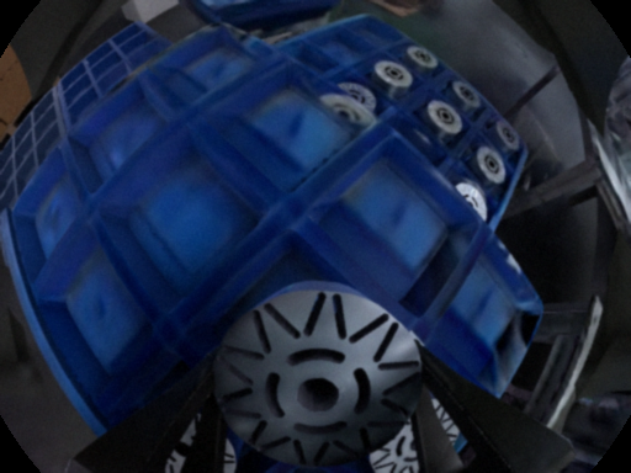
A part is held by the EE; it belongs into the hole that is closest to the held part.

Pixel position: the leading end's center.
[317, 354]

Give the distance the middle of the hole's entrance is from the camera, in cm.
15.6 cm

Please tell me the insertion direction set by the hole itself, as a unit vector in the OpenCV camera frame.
[-0.11, 0.22, 0.97]

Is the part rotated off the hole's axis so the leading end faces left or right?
Right

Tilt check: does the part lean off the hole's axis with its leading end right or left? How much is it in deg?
Right, 6°

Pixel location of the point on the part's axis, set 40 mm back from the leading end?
[317, 394]

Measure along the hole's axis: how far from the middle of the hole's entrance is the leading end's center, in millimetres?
Hard to tell from nearly end-on: probably 27 to 44 mm. A side view would help.

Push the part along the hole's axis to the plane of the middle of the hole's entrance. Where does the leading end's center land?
[311, 342]

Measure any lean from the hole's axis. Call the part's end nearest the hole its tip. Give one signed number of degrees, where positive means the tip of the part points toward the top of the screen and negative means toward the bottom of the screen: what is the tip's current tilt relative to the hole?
7

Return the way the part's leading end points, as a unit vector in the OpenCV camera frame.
[0.00, 0.10, 0.99]

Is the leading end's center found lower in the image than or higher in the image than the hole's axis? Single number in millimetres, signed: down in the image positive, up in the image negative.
1

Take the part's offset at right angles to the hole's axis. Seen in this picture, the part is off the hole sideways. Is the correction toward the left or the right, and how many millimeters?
Toward the left, 10 mm

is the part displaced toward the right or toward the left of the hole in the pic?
toward the right
